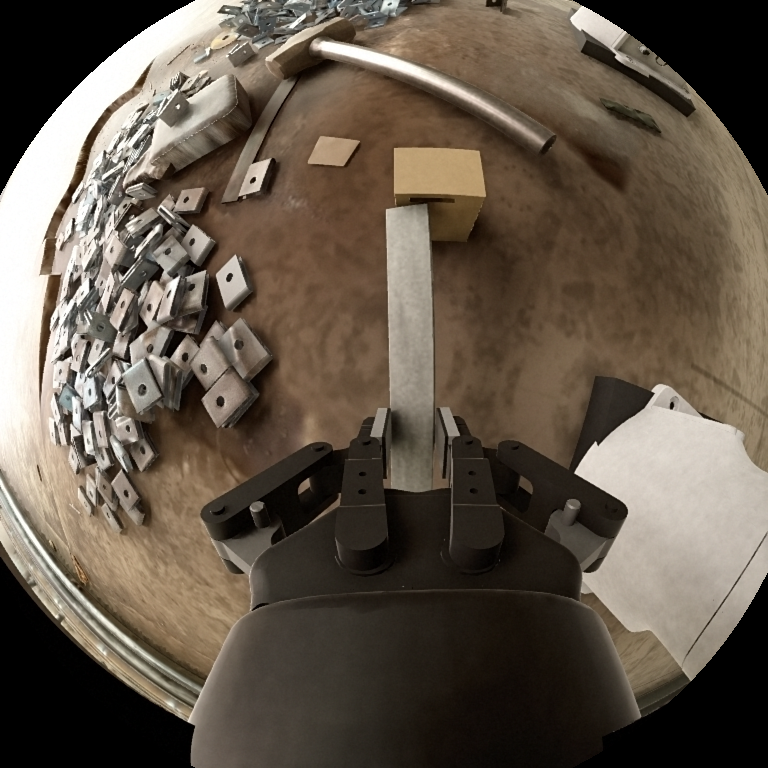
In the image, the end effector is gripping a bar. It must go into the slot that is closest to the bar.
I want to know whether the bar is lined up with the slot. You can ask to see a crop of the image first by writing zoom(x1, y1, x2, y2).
zoom(310, 150, 510, 350)
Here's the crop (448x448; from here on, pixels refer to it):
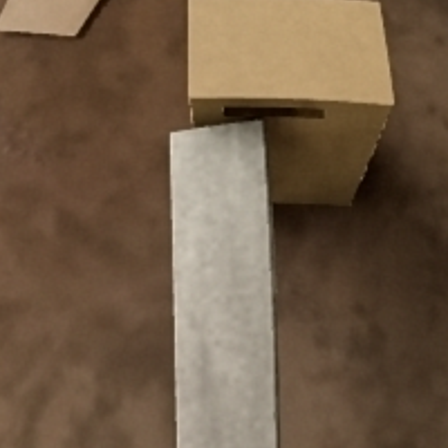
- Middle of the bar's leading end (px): (217, 127)
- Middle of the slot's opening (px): (275, 112)
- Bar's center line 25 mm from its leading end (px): (221, 216)
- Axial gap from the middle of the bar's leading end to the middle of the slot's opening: 2 mm
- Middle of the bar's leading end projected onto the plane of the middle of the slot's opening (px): (217, 122)
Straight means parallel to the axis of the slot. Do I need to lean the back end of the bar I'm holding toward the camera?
Yes.
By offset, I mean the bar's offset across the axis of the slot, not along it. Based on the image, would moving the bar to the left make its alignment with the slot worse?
Yes
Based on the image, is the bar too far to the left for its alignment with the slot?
Yes
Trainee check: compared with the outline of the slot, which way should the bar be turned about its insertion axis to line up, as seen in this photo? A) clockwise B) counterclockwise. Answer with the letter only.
A
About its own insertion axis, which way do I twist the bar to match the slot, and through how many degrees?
Clockwise, through 14.8 degrees.
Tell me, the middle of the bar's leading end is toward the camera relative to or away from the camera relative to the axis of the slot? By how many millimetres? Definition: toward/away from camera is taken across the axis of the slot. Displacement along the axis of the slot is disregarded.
5 mm away
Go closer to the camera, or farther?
Closer.
